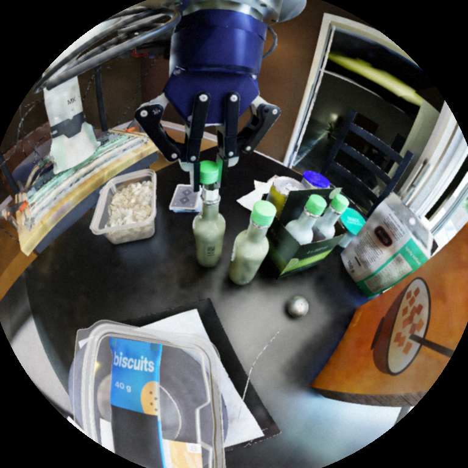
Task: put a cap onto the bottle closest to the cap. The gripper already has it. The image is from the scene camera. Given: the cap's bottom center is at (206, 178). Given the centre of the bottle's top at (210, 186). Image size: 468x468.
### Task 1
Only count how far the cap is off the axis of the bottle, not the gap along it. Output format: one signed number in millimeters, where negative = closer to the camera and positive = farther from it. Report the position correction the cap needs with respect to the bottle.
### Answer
-3.3
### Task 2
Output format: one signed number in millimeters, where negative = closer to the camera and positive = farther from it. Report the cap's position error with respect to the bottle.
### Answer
3.3
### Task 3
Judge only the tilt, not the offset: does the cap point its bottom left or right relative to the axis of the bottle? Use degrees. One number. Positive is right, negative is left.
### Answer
-1
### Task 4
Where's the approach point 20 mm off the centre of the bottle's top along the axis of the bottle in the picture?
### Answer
(211, 171)
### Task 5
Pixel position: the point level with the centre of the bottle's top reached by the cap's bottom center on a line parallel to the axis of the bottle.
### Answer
(206, 184)
